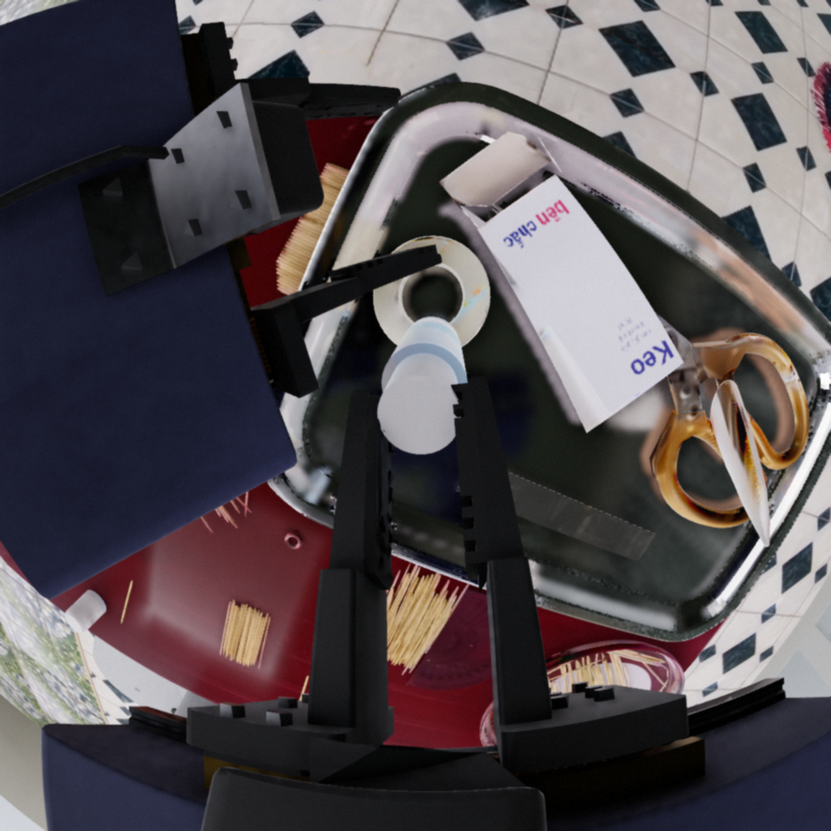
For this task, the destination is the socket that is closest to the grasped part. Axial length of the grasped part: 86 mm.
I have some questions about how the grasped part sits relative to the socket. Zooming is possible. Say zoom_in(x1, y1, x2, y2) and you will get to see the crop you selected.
zoom_in(260, 170, 550, 460)
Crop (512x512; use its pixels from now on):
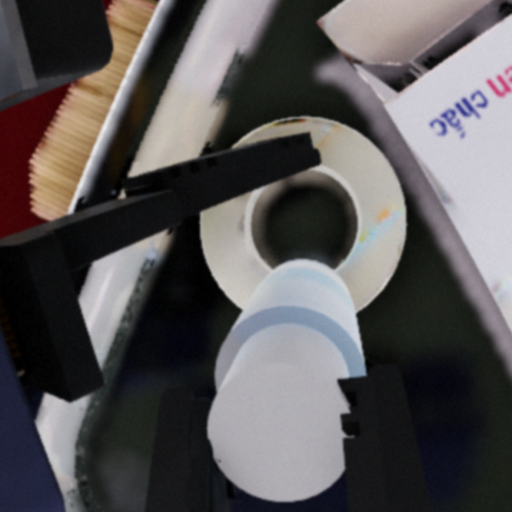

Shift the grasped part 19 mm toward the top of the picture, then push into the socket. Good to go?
Not yet. Tilt the grasped part's back end 5.0° toward the top of the picture, pivoting on its lower end. Then make that move, and slide it straight in.
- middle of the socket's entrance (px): (302, 222)
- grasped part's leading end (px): (304, 306)
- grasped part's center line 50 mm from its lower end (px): (294, 358)
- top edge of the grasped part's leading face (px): (304, 258)
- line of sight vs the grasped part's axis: 9.8°
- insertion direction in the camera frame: [0.06, -0.25, 0.97]

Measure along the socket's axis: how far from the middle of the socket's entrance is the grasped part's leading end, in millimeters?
Can't tell exactly when looking along the axis: about 0 to 9 mm. A side view would settle it.
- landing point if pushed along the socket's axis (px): (304, 304)
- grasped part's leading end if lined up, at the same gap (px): (302, 221)
